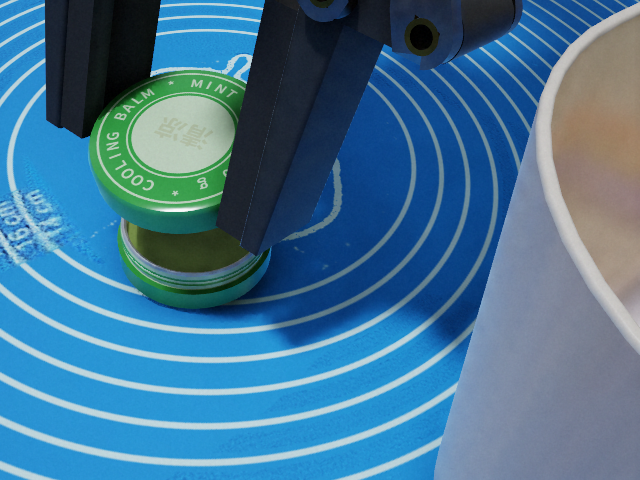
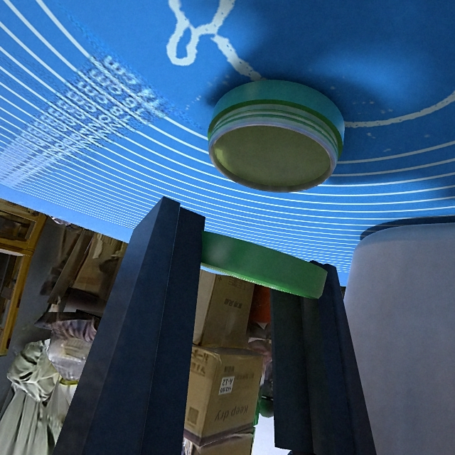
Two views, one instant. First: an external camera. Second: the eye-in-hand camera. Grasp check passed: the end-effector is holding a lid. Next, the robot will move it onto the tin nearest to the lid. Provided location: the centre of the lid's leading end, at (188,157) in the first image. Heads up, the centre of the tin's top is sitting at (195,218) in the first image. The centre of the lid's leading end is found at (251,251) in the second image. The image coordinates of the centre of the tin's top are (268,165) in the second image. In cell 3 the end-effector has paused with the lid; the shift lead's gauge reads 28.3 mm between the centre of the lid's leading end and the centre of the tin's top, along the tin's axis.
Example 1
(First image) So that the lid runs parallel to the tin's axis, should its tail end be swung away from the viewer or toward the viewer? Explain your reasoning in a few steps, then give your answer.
If it were straight, the lid would be seen about 47° from end-on
It's seen about 41° from end-on
Its tail end leans 47 - 41 = 6° toward the viewer, so its leading end points away from the viewer
=> Away
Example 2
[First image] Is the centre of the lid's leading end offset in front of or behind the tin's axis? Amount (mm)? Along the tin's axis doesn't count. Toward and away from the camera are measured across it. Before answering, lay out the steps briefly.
The first image: leading end at (188,157), tin at (195,218)
The second image: leading end at (251,251), tin at (268,165)
Let g be the gap along the axis, d the offset away from the first image's camera, and s the offset to the right in the first image
s ≈ -1.1 mm
In the first image it looks 15.3 mm out along the axis: 0.68 g + 0.74 d = 15.3
In the second image it looks 26.9 mm out along the axis: 0.86 g - 0.51 d - 0.06 s = 26.9
Solving: g = 28.1 mm, d = -5.2 mm
=> In front, 5.2 mm
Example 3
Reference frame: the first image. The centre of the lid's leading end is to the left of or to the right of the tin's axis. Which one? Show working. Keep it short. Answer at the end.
Leading end at (188,157), tin at (195,218)
Gap along the axis ≈ 28.3 mm
Pushed straight on, it lands at (191,232)
Its miss has a component of 4.1 px to the left
Scale that way ≈ 3.62 px/mm
Offset = 4.1 / 3.62 = 1.1 mm
=> Left
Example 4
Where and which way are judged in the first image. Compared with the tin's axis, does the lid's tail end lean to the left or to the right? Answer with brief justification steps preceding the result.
Leading end at (188,157)
10 mm back along its center line: (182,130)
If it were straight, that would be at (187,126)
The difference has a component of 5.0 px to the left
At about 4.25 px/mm, that's 5.0 / 4.25 = 1.2 mm
Its tail end leans asin(1.2 / 10) = 7° that way, so its leading end points to the right
=> Left
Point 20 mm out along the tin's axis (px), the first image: (193,167)
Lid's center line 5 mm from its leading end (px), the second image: (247,266)
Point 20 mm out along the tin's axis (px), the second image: (258,222)
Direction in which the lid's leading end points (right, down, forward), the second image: [0.29, -0.94, 0.15]
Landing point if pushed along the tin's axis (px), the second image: (265,172)
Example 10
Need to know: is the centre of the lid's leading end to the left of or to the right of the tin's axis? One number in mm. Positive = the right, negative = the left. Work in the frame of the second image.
-0.5
